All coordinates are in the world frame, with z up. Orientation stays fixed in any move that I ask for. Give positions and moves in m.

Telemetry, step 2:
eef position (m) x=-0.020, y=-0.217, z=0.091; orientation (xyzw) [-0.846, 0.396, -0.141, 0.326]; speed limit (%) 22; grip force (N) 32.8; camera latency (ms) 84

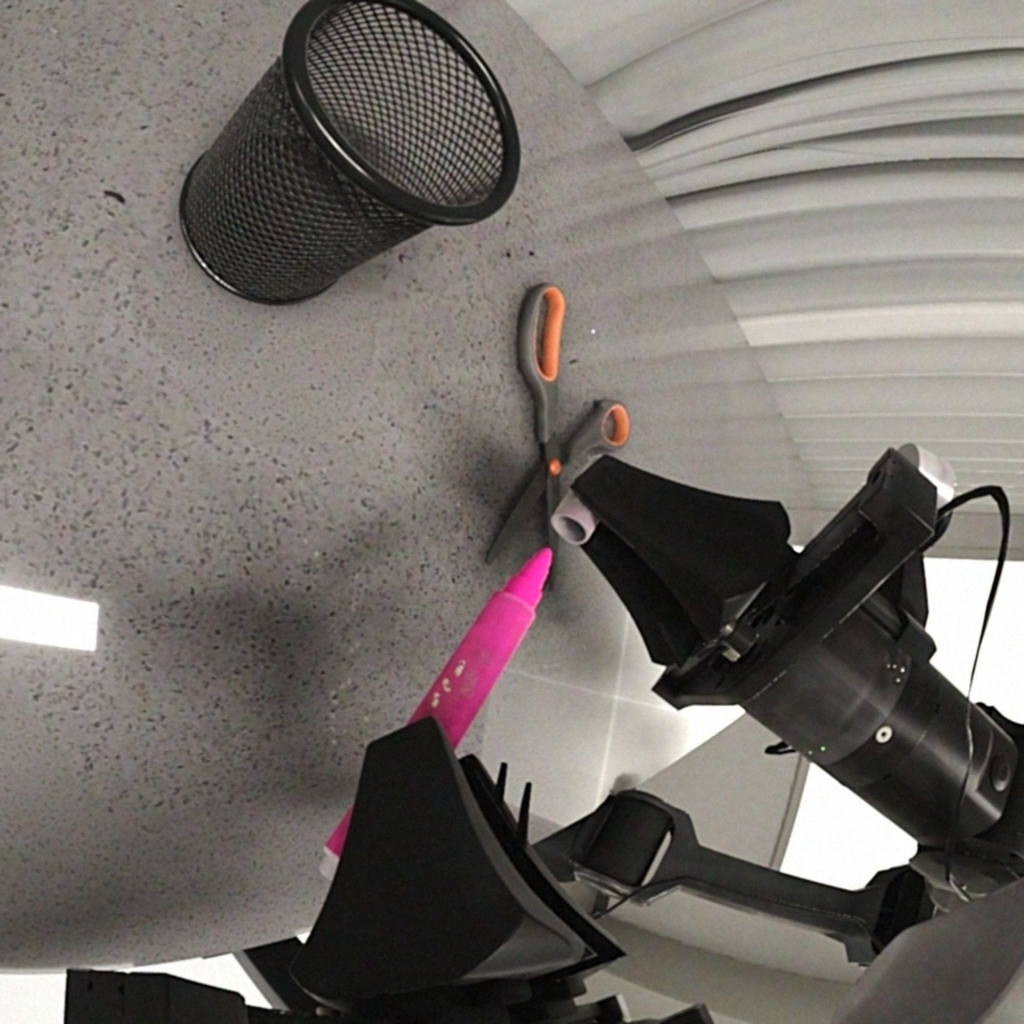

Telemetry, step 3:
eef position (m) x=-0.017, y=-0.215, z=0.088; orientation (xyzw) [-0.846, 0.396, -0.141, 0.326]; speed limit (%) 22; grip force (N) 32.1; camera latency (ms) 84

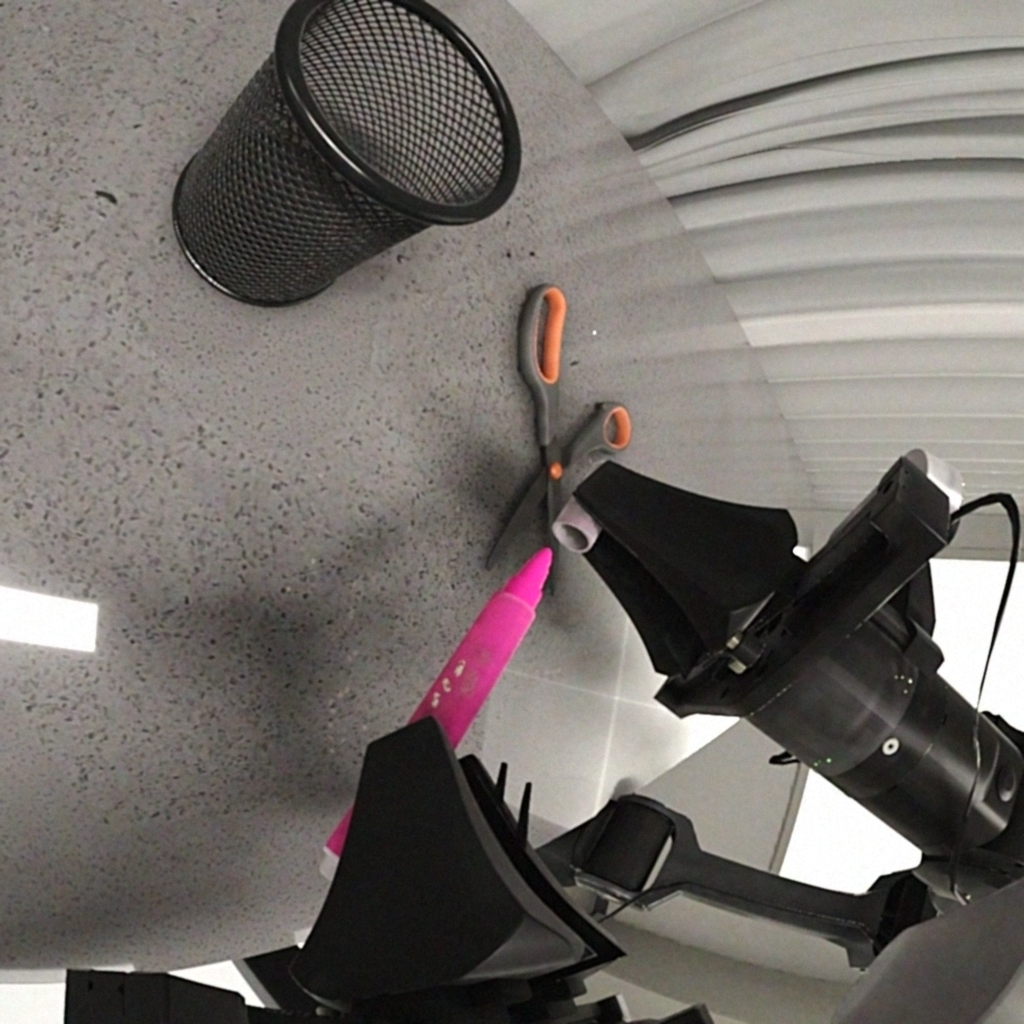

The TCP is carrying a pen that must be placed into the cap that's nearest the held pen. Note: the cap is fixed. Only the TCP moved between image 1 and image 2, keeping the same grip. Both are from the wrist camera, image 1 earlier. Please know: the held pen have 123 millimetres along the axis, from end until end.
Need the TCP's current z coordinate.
0.088 m
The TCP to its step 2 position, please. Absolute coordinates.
x=-0.020, y=-0.217, z=0.091
